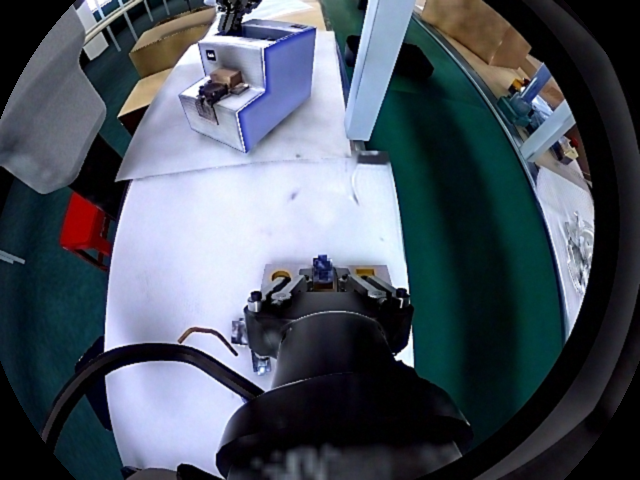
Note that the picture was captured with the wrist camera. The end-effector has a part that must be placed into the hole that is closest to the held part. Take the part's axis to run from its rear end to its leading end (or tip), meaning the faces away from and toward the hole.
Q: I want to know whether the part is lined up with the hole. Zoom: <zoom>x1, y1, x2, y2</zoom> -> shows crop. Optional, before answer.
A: <zoom>260, 220, 360, 320</zoom>
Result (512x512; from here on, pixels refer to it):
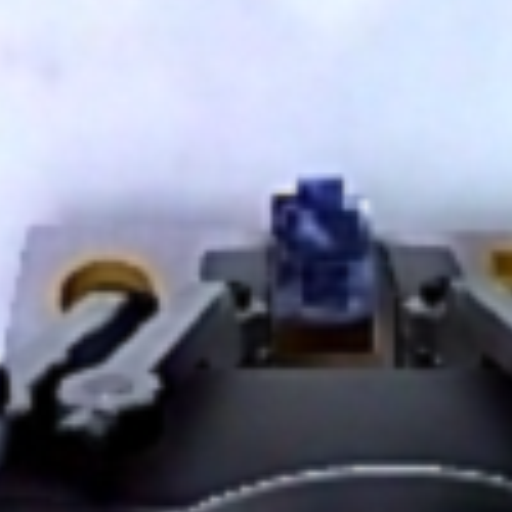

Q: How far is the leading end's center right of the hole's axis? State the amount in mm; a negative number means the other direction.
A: -1.7

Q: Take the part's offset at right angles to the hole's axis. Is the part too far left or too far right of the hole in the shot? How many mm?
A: Left, 1.7 mm

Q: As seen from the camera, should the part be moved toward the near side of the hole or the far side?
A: far

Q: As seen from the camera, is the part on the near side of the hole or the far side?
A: near

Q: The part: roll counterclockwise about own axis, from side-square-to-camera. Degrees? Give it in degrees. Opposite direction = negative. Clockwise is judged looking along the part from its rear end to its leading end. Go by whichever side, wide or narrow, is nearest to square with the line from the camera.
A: 5
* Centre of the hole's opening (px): x=327, y=299
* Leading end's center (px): x=320, y=274
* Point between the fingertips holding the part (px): x=320, y=246
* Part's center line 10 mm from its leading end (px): x=322, y=240
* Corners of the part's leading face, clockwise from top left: x=271, y=225, x=365, y=226, x=372, y=326, x=272, y=326
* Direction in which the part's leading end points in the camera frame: [-0.03, 0.75, 0.66]
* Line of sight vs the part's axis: 41 deg
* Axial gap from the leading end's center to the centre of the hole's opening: 13.6 mm
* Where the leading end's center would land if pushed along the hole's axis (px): x=318, y=317
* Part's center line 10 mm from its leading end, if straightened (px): x=322, y=240
